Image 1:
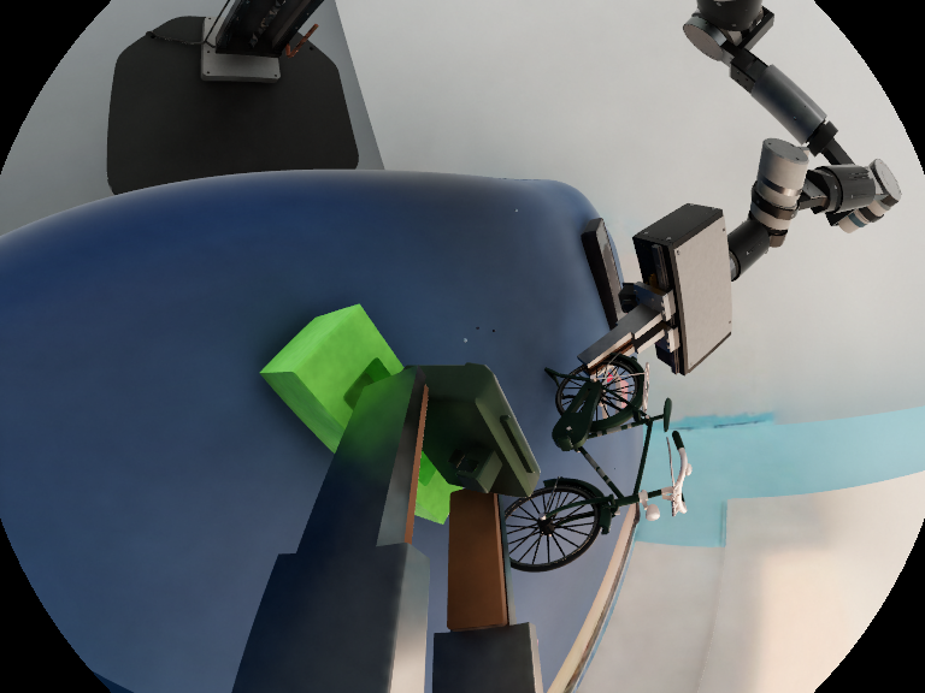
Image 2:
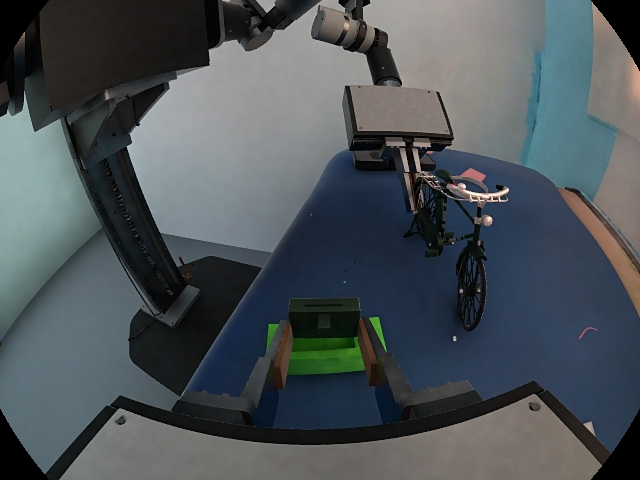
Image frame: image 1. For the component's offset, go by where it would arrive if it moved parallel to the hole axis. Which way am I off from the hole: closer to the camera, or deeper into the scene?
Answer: Deeper into the scene.

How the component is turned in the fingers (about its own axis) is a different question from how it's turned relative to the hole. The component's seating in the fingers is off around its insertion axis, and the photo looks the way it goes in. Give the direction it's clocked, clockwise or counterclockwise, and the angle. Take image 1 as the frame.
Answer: clockwise, 2°

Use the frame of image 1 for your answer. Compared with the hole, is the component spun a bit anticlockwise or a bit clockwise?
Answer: clockwise

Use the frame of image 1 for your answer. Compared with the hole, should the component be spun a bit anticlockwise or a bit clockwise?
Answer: anticlockwise
